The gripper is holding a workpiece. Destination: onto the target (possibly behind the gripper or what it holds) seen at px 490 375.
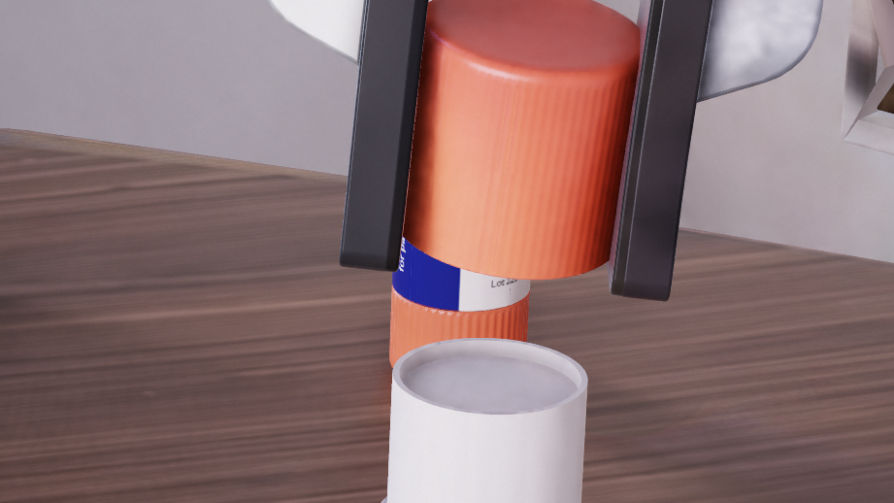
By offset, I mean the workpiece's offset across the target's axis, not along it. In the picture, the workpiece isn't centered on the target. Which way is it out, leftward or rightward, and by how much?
Rightward, 0.9 mm

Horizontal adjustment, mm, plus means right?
-0.9 mm

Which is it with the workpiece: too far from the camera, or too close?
Too close to the camera, 9.5 mm.

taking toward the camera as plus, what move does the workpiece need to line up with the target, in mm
-9.5 mm

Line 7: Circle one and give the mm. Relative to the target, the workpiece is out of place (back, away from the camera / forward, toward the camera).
Forward, toward the camera, 9.5 mm

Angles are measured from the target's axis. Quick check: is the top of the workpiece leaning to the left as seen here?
No.

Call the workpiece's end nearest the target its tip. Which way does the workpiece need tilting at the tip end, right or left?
Right

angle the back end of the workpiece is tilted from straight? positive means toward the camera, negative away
+5°

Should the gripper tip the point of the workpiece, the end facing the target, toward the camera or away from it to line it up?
Toward the camera
